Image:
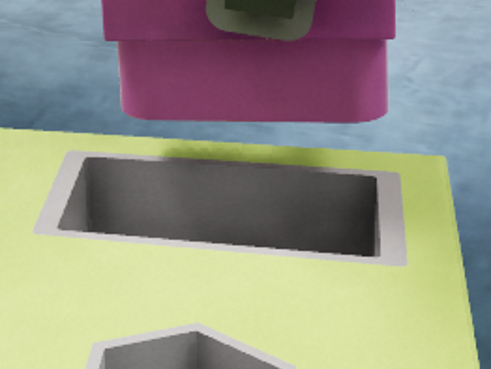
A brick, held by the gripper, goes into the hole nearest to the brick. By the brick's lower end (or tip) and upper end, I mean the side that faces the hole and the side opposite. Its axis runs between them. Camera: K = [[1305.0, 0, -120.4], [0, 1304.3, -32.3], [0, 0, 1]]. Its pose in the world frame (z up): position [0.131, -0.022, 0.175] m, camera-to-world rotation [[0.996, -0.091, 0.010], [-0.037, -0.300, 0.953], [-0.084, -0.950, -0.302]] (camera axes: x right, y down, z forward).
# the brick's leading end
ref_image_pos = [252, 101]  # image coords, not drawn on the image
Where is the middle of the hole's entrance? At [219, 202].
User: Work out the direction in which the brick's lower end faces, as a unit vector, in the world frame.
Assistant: [0.02, -0.08, -1.00]
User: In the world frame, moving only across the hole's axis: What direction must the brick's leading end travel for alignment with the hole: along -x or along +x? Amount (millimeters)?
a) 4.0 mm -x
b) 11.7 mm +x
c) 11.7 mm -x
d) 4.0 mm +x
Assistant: c
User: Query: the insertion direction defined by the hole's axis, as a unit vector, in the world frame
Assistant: [0.00, 0.00, -1.00]
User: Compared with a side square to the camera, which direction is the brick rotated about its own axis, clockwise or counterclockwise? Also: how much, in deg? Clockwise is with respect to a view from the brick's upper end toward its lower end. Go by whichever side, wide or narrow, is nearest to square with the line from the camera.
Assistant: clockwise, 4.0 degrees
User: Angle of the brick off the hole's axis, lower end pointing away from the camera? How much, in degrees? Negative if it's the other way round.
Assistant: -3.9
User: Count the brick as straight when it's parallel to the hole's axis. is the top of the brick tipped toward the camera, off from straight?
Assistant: no
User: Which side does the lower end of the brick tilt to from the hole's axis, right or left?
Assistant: right
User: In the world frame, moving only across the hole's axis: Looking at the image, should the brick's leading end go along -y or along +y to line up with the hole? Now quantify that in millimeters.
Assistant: -y, 13.5 mm
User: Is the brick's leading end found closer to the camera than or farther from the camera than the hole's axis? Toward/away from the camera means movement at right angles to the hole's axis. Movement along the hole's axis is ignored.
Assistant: farther
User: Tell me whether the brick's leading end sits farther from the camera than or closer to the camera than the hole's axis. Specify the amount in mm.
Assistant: farther, 16.3 mm
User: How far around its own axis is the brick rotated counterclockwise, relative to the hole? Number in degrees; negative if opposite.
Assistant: 0.4
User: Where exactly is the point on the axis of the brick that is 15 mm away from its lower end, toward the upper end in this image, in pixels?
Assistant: [249, 40]
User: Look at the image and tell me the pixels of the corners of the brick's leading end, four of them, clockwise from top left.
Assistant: [133, 81], [385, 82], [390, 124], [116, 120]
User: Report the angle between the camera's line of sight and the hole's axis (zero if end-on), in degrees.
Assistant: 61.9 degrees
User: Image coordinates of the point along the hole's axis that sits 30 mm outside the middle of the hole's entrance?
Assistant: [218, 81]
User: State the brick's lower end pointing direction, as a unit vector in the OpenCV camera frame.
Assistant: [0.11, 0.97, 0.23]
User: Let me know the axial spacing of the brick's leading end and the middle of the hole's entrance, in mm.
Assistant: 18.1 mm
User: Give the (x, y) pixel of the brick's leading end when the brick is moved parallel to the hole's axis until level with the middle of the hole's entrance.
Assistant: [251, 171]
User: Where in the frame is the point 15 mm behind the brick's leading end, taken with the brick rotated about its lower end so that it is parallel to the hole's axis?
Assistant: [252, 41]
